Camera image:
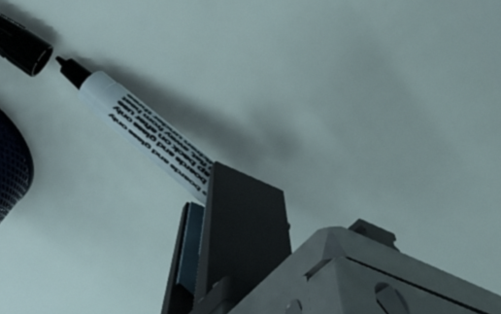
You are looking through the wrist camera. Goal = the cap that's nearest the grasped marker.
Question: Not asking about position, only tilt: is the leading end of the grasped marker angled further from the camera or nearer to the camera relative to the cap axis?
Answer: Further
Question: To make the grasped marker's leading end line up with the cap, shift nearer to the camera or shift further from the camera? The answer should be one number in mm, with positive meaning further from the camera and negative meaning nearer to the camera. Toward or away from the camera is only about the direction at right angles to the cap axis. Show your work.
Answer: Leading end at (57, 57), cap at (42, 61)
Gap along the axis ≈ 2.8 mm
Pushed straight in, it lands at (51, 54)
Its miss has a component of 2.9 px further from the camera
Scale that way ≈ 0.59 px/mm
Offset = 2.9 / 0.59 = 4.9 mm
So: -4.9
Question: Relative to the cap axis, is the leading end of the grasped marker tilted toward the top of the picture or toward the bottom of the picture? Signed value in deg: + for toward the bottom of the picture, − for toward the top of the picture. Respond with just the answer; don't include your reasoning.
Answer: -5
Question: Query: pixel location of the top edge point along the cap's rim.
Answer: (51, 48)
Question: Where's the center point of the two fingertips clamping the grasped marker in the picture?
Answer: (231, 201)
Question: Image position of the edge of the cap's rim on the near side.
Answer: (39, 59)
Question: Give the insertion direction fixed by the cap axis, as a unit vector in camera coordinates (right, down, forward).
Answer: [-0.82, -0.55, -0.18]
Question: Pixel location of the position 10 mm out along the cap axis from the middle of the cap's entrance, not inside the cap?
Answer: (63, 75)
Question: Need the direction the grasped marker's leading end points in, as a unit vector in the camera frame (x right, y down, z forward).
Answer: [-0.77, -0.63, 0.12]
